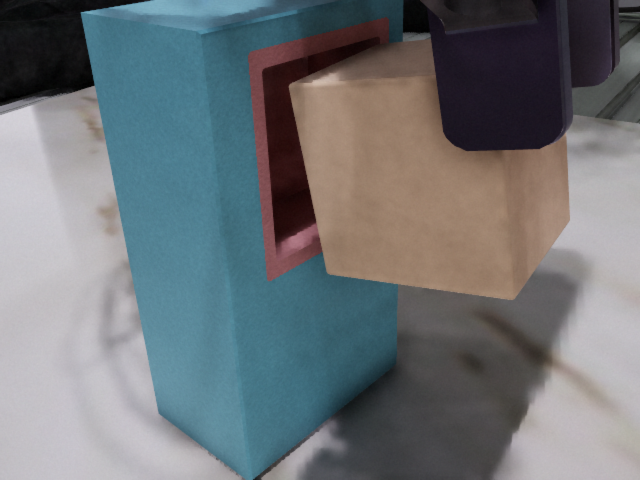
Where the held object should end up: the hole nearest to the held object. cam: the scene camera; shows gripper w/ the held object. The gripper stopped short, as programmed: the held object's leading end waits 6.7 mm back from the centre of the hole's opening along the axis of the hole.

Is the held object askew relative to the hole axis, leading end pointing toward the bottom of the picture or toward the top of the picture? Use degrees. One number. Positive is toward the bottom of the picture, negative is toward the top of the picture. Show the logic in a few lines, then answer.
Leading end at x=352, y=155
30 mm back along its center line: x=460, y=157
If it were straight, that would be at x=451, y=183
The difference has a component of 27.4 px toward the top of the picture
At about 4.34 px/mm, that's 27.4 / 4.34 = 6.3 mm
Its back end leans asin(6.3 / 30) = 12° that way, so its leading end points toward the bottom of the picture
So: 12
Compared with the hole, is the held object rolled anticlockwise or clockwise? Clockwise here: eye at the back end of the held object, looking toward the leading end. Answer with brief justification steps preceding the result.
Across its leading end, its midline runs from x=336, y=62 to x=367, y=240
Matched to the hole, that would run from x=338, y=61 to x=365, y=241
So it's rolled about 2° anticlockwise
So: Anticlockwise
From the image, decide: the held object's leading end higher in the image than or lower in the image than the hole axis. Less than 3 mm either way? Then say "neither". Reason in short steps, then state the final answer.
Leading end at x=352, y=155, hole at x=328, y=147
Gap along the axis ≈ 6.7 mm
Pushed straight in, it lands at x=333, y=150
Its miss has a component of 1.6 px toward the bottom of the picture
Scale that way ≈ 3.82 px/mm
Offset = 1.6 / 3.82 = 0.4 mm
So: neither
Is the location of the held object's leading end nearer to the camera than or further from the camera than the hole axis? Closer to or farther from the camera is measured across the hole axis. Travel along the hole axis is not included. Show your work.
Leading end at x=352, y=155, hole at x=328, y=147
Gap along the axis ≈ 6.7 mm
Pushed straight in, it lands at x=333, y=150
Its miss has a component of 4.8 px further from the camera
Scale that way ≈ 2.39 px/mm
Offset = 4.8 / 2.39 = 2.0 mm
So: Further
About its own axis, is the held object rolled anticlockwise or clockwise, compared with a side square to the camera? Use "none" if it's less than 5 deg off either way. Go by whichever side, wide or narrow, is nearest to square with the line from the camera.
Anticlockwise
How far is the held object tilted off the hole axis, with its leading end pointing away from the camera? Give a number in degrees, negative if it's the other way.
-3
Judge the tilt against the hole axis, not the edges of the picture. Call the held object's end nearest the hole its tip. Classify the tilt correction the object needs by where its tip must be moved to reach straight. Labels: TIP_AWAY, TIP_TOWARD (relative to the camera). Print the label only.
TIP_AWAY
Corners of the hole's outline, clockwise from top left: x=261, y=68, x=380, y=35, x=379, y=206, x=276, y=262
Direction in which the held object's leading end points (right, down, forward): [-0.81, -0.09, 0.58]
